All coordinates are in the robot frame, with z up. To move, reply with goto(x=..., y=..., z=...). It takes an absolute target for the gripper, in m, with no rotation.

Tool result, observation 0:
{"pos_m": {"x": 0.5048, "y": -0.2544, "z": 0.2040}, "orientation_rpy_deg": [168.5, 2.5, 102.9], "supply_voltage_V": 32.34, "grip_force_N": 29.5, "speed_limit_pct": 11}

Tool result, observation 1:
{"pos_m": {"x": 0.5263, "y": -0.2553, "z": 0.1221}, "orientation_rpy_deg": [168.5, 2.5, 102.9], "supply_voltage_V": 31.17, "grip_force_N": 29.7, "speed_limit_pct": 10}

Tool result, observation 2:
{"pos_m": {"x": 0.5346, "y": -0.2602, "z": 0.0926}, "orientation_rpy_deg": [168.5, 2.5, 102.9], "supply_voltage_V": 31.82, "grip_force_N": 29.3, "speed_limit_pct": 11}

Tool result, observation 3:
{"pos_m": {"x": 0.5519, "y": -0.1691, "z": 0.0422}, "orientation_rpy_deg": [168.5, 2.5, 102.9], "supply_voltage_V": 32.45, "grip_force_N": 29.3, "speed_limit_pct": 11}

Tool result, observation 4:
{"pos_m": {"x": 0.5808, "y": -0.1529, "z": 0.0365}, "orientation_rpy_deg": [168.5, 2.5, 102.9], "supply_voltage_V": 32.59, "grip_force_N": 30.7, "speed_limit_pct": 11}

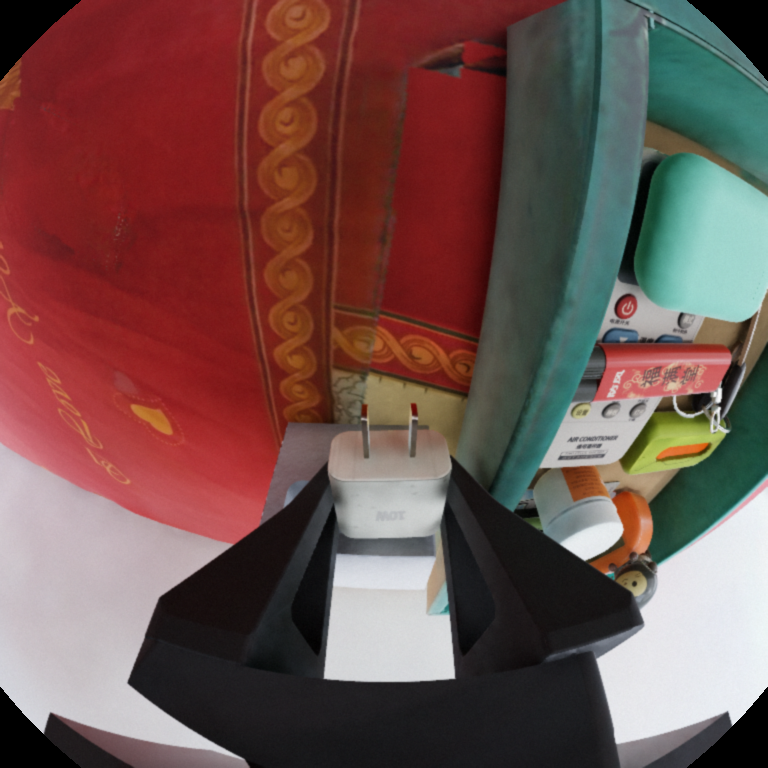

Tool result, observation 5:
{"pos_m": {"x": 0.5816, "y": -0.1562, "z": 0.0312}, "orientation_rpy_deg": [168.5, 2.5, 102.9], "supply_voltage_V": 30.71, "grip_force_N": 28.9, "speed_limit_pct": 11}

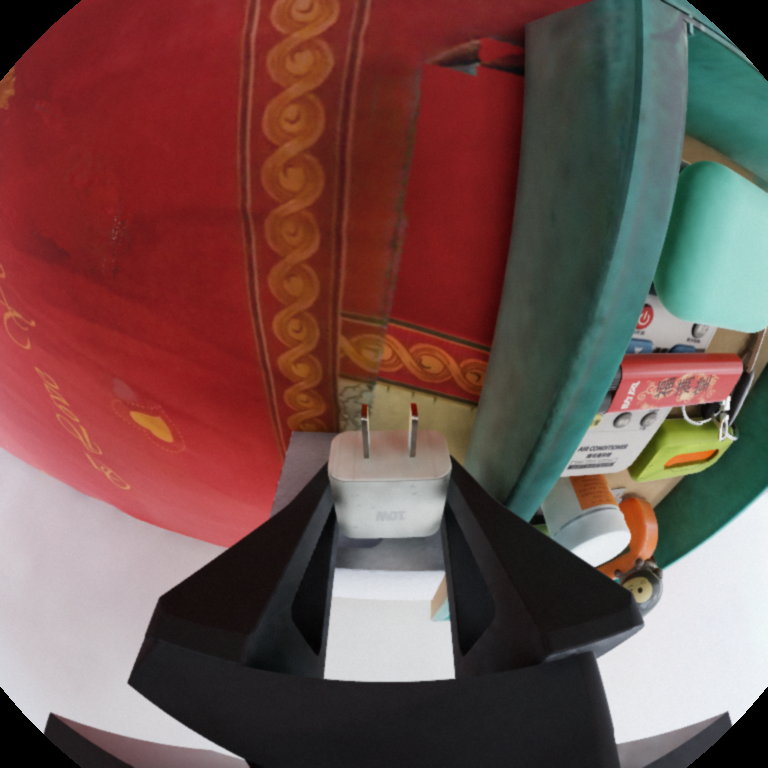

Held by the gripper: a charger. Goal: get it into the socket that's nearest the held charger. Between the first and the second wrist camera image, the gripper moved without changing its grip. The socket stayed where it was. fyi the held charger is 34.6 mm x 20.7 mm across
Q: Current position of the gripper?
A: {"x": 0.5816, "y": -0.1562, "z": 0.0312}
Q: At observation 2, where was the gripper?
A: {"x": 0.5346, "y": -0.2602, "z": 0.0926}
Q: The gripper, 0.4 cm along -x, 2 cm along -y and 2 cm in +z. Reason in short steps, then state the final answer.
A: Now at {"x": 0.5816, "y": -0.1562, "z": 0.0312}
Move by {"x": -0.0040, "y": -0.0200, "z": 0.0200}
x: 0.5816 - 0.0040 = 0.5776
y: -0.1562 - 0.0200 = -0.1762
z: 0.0312 + 0.0200 = 0.0512
Answer: goto(x=0.5776, y=-0.1762, z=0.0512)
